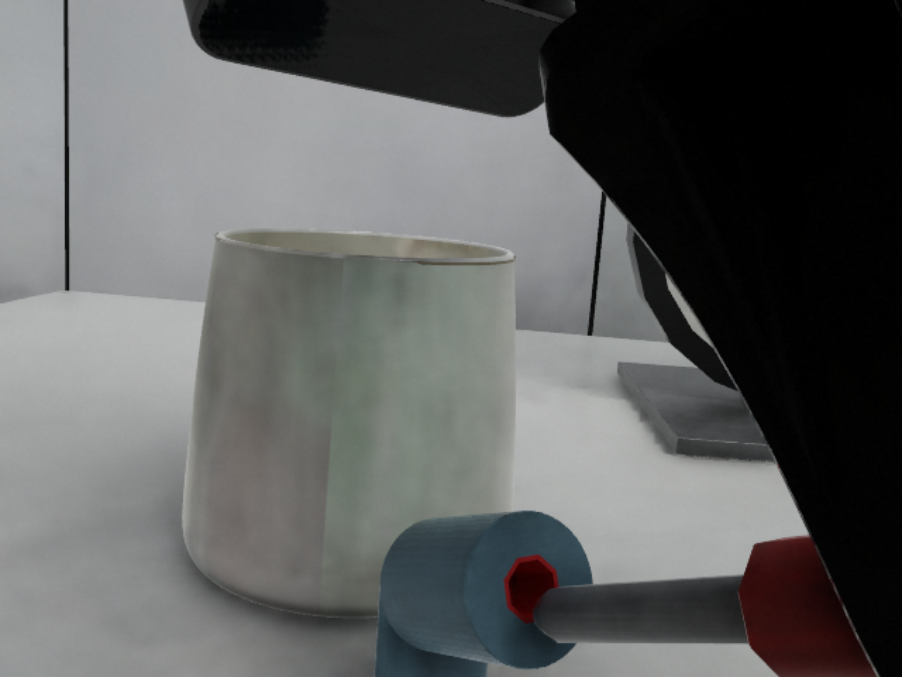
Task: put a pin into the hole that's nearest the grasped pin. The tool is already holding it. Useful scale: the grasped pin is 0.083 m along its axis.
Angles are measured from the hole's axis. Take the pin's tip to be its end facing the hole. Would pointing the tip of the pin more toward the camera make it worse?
Yes
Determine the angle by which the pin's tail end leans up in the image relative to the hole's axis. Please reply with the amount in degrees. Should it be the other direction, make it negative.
4
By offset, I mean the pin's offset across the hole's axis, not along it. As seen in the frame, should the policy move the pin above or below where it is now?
Above
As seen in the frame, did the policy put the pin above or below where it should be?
Below
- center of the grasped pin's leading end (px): (544,614)
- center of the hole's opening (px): (532,588)
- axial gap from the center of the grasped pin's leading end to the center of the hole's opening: 4.1 mm
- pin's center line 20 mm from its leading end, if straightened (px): (624,622)
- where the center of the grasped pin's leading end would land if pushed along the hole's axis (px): (529,613)
